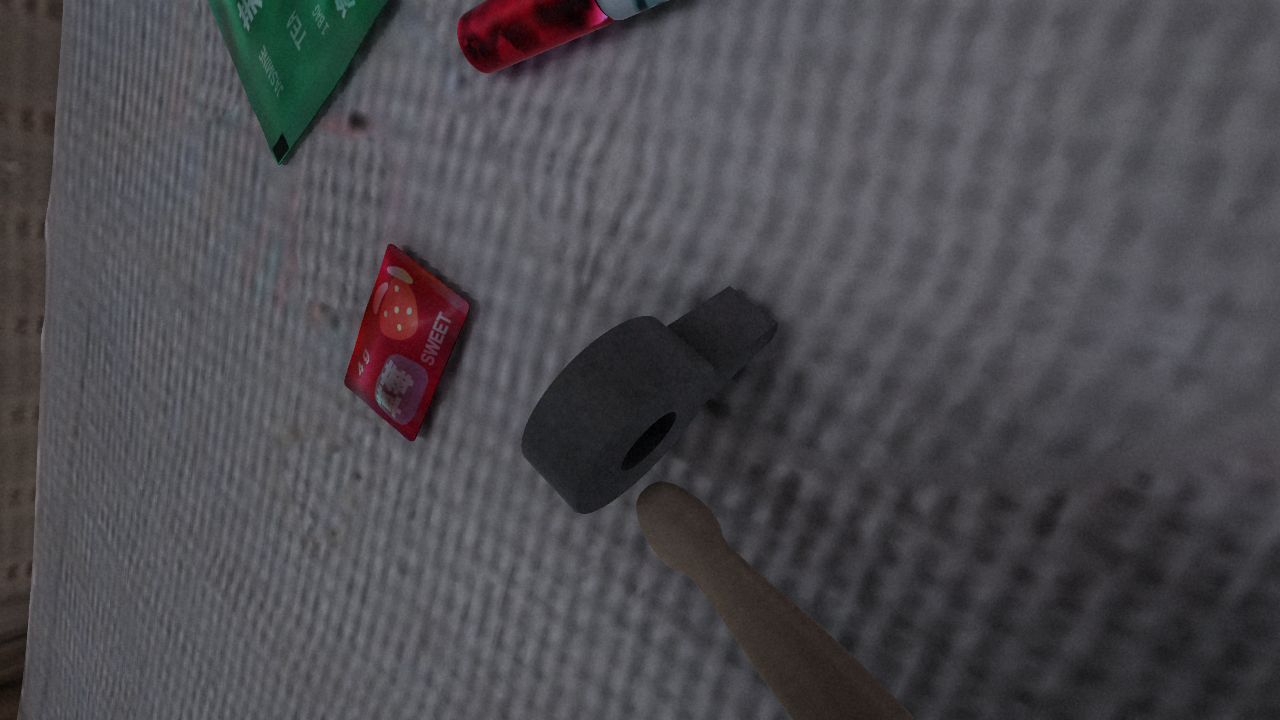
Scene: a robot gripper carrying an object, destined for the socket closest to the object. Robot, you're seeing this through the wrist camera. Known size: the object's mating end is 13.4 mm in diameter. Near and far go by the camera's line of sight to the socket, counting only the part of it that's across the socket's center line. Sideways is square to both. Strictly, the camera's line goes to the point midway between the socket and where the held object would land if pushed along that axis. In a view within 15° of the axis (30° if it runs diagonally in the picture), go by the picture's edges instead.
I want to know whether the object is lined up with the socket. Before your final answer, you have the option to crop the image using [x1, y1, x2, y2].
[500, 350, 870, 720]
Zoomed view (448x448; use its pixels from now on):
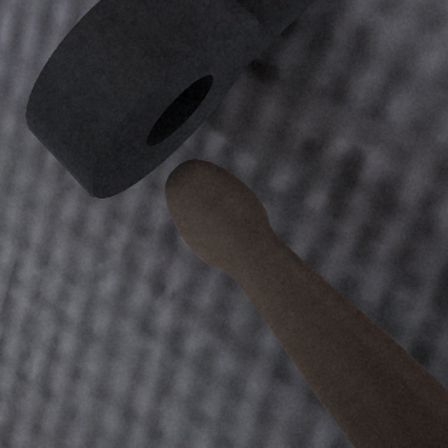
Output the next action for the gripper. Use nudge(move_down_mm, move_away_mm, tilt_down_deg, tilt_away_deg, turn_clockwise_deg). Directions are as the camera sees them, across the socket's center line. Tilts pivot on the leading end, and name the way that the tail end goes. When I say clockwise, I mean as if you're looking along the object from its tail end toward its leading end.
nudge(-7.3, -5.5, -3, 3, 0)
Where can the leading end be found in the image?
[176, 168]
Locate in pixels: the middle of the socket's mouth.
[180, 110]
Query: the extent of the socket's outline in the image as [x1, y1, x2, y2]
[146, 75, 213, 146]
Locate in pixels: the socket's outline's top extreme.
[213, 76]
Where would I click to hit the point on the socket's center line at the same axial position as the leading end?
[202, 131]
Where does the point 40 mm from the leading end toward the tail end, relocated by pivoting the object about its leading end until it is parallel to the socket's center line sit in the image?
[369, 359]
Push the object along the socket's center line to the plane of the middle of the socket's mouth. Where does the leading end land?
[155, 148]
